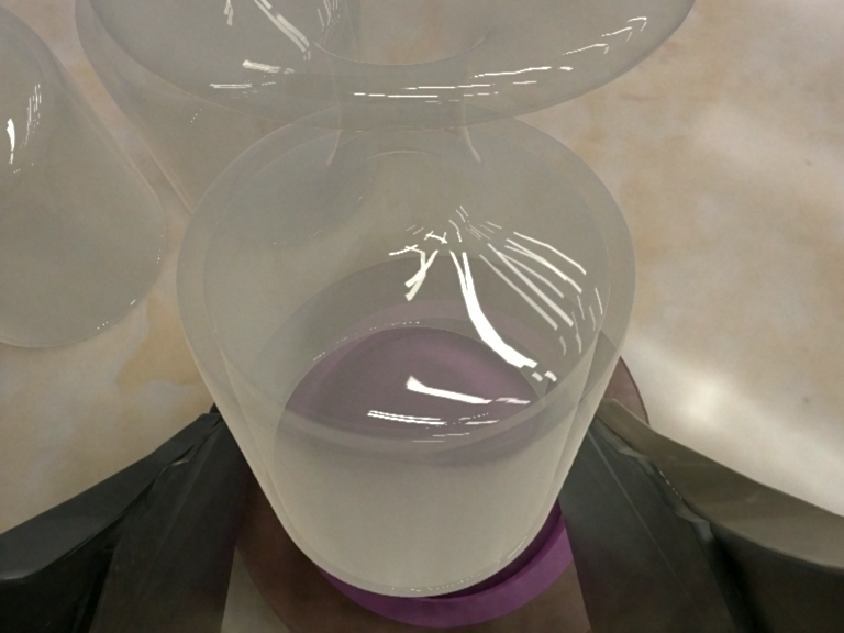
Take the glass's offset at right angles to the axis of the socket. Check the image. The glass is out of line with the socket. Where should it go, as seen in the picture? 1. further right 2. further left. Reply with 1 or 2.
1
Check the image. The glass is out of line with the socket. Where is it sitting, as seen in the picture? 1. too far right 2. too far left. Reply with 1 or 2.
2
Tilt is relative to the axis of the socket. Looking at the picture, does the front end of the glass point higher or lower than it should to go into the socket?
lower
